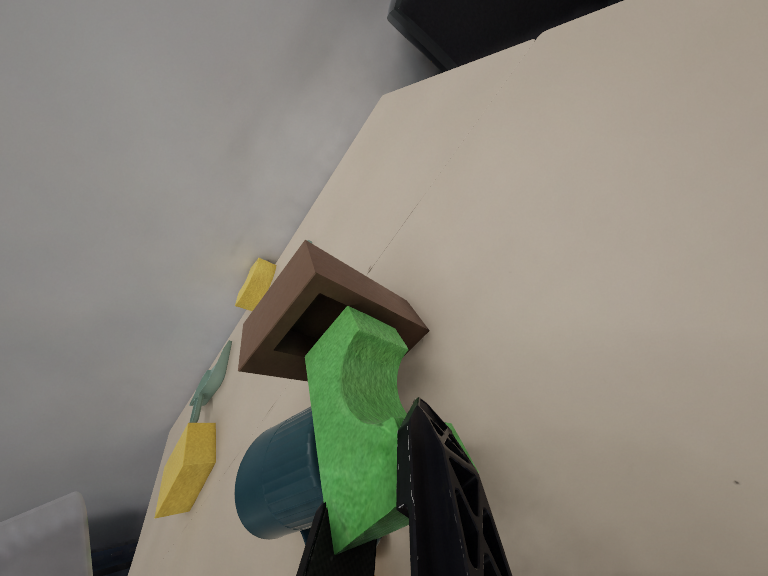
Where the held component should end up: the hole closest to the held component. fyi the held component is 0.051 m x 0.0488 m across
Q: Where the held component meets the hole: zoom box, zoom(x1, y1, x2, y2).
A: zoom(180, 180, 490, 490)
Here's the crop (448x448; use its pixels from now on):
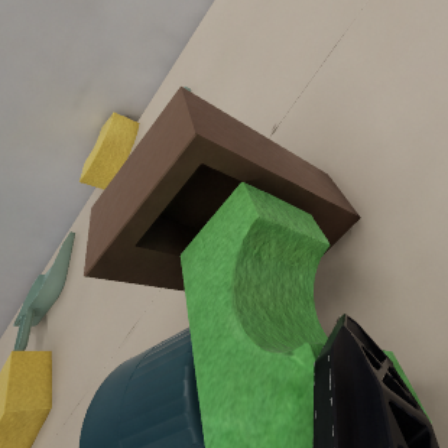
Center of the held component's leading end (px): [249, 232]
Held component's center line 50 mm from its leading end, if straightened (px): [283, 323]
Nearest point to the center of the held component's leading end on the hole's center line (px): [214, 226]
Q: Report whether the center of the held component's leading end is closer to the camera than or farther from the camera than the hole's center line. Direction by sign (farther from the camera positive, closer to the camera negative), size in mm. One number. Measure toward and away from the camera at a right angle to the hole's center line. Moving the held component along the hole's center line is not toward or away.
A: +12.8
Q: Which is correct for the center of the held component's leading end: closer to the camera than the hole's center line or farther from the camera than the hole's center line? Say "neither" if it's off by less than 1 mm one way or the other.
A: Farther
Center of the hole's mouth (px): [213, 221]
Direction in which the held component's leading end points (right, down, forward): [-0.36, -0.54, 0.76]
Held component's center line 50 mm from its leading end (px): [281, 322]
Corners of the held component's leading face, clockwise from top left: [242, 180], [311, 212], [254, 273], [179, 254]
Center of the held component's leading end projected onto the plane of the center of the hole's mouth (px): [247, 227]
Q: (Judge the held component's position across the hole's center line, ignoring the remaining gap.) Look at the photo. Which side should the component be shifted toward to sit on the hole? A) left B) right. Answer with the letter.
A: A
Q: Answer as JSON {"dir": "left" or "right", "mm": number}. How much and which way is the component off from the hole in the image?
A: {"dir": "right", "mm": 15.0}
